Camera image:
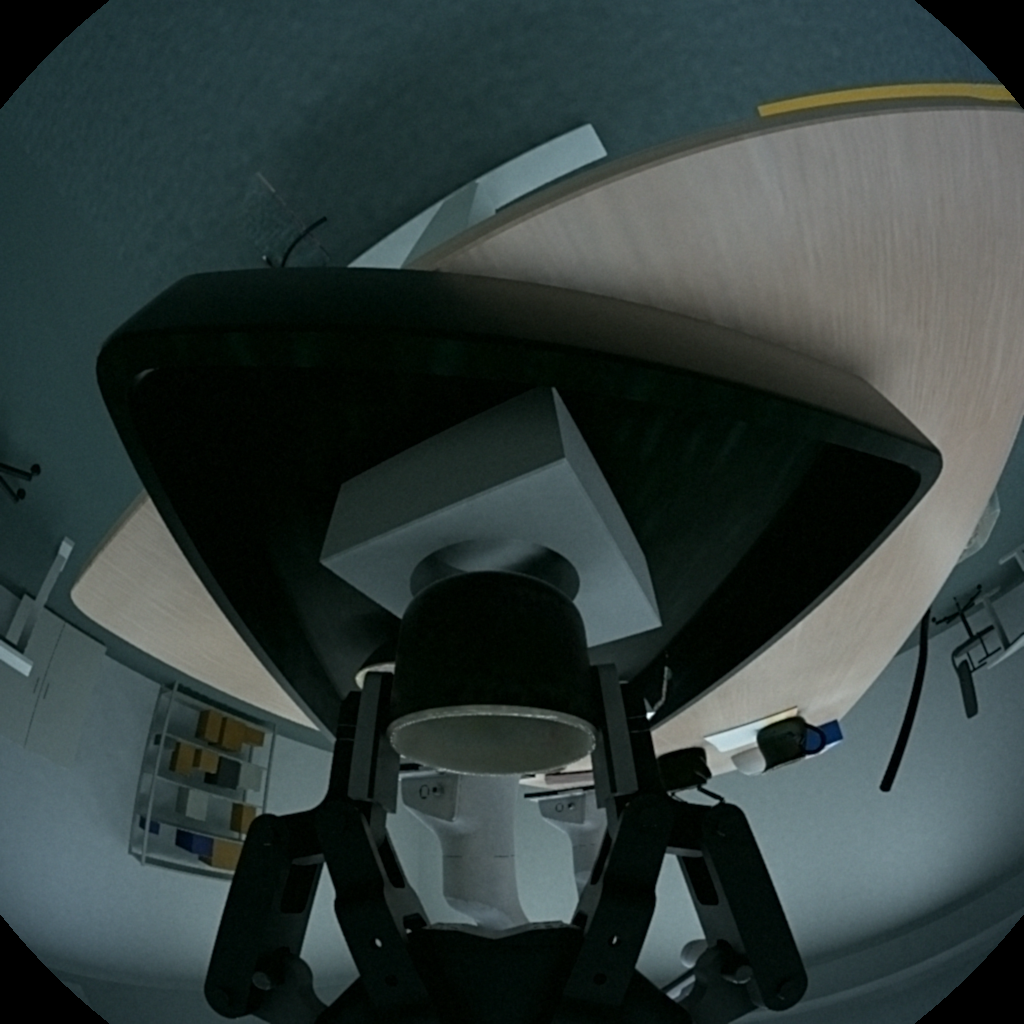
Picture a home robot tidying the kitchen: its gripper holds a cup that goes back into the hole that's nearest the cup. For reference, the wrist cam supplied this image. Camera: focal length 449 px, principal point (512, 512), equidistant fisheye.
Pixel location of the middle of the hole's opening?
(494, 591)

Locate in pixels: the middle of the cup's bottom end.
(492, 618)

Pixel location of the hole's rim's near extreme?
(494, 537)

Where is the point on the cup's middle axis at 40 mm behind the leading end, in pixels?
(491, 737)

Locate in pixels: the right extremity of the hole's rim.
(579, 589)

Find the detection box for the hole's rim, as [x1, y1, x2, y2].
[409, 538, 579, 630]

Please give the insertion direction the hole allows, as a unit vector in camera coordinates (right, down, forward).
[-0.04, -0.74, 0.67]

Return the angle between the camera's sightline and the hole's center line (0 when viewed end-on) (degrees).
58°

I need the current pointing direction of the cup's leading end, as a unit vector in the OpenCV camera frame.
[-0.01, -0.67, 0.74]

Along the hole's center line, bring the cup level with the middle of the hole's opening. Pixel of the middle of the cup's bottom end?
(492, 586)

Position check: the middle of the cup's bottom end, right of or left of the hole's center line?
left

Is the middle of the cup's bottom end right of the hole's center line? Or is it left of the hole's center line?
left

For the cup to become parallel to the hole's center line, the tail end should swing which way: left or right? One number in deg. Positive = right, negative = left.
1

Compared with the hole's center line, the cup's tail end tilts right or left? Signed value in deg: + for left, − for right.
1

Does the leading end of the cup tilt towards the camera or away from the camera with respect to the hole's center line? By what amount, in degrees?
away, 6°

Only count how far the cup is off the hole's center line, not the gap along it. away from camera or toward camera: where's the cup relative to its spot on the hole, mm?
toward camera, 3 mm

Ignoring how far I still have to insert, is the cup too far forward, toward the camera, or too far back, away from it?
It's too far forward.

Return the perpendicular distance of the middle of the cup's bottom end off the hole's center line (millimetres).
3 mm
